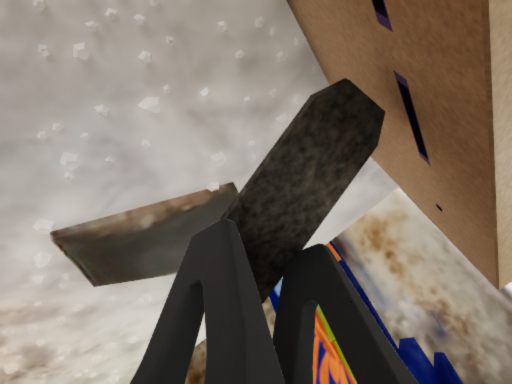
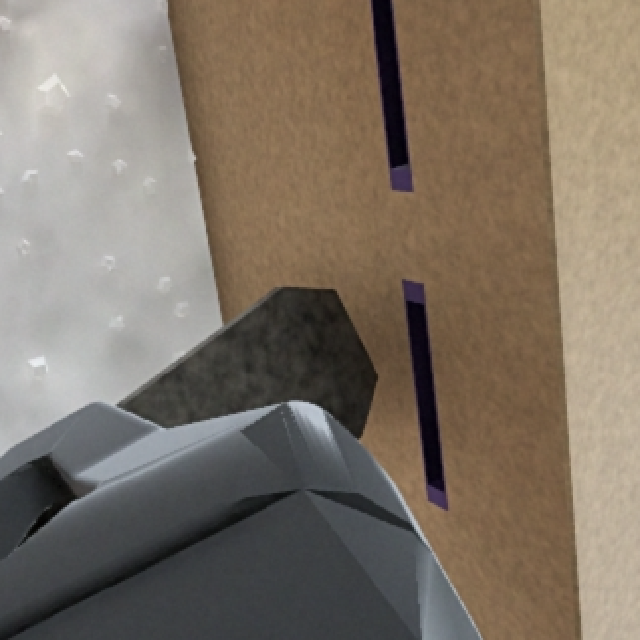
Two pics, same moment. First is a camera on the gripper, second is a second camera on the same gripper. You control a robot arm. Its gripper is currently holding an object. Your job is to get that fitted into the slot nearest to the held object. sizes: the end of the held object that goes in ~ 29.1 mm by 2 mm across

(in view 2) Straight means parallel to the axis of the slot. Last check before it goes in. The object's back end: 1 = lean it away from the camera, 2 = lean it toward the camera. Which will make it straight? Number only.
1

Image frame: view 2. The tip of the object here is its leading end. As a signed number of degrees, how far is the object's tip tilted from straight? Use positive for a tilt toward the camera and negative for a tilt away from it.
-3°

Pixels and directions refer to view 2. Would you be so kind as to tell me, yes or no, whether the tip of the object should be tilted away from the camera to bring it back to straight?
No

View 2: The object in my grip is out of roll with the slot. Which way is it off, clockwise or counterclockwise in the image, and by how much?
Counterclockwise, by 9°.

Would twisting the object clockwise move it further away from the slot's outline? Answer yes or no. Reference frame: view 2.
No

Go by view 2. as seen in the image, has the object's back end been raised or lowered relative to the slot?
it's been lowered.

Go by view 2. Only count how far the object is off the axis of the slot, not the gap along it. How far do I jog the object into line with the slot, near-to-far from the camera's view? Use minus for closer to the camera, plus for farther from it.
-3 mm

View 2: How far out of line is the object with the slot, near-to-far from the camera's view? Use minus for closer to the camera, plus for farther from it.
+3 mm

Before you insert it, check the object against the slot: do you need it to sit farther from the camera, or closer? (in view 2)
Closer

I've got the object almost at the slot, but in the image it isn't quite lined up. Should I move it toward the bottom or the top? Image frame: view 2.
bottom

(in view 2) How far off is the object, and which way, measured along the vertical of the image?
13 mm toward the top

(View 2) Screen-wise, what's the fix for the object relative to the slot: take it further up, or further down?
Take it further down on the screen.
